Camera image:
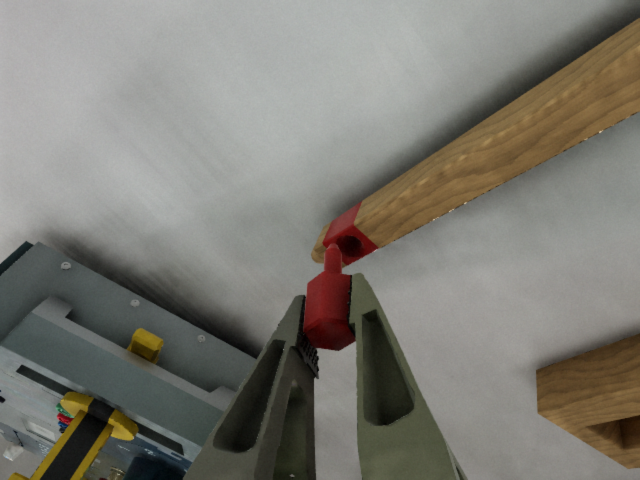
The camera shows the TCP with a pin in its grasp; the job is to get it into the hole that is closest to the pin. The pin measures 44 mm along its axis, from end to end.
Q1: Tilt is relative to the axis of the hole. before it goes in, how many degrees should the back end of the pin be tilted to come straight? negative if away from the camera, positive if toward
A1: -7°
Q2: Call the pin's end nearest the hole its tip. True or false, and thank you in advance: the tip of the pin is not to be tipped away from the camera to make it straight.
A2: True
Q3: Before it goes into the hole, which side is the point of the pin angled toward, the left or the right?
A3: It's angled toward the left.
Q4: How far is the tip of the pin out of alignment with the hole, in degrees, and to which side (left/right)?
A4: 15 degrees, left
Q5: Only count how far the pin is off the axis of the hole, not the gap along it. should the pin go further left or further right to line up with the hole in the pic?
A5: further right
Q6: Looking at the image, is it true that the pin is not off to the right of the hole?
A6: Yes
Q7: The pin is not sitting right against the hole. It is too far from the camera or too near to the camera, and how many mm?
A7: Too near to the camera, by 2.1 mm.
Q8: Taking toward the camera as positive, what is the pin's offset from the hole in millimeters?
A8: 2.1 mm
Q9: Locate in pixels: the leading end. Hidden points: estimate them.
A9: (333, 245)
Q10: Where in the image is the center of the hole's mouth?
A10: (350, 246)
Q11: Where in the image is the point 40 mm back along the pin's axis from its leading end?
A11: (331, 326)
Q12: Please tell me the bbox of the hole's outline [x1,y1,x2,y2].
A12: [337, 236, 363, 256]
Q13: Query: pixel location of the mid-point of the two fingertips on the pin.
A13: (331, 293)
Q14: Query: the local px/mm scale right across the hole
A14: 2.4
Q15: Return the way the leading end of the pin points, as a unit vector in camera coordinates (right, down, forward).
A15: [0.04, -0.67, 0.74]
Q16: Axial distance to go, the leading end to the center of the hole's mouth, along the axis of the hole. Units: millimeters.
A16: 5.0 mm
